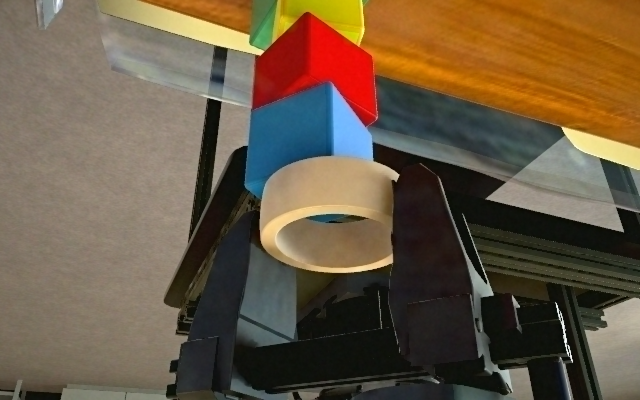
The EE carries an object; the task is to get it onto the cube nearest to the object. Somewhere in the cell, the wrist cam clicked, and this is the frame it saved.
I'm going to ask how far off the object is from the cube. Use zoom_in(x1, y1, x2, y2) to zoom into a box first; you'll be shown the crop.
zoom_in(170, 70, 440, 340)
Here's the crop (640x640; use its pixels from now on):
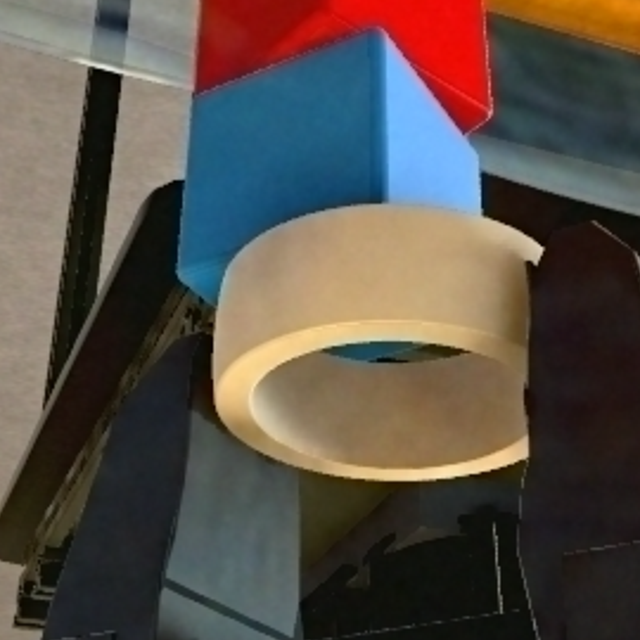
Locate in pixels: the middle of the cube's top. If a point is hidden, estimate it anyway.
(337, 306)
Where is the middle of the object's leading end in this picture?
(394, 298)
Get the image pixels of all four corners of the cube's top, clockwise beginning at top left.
(170, 280), (383, 211), (493, 331), (301, 382)
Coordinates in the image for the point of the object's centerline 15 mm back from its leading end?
(395, 412)
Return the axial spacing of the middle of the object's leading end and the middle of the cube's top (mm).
2.7 mm
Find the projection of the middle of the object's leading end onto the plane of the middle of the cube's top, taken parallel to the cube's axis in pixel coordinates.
(393, 279)
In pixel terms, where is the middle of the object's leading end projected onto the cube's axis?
(337, 325)
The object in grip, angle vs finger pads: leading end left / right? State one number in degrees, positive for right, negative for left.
0
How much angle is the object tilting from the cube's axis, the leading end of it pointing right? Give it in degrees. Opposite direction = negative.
1
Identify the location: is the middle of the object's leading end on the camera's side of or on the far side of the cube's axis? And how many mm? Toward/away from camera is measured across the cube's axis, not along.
Camera's side, 6.2 mm
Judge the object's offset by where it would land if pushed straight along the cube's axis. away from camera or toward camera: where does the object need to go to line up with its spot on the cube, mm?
away from camera, 6.2 mm
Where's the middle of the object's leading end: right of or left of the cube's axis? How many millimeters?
Right, 6.9 mm
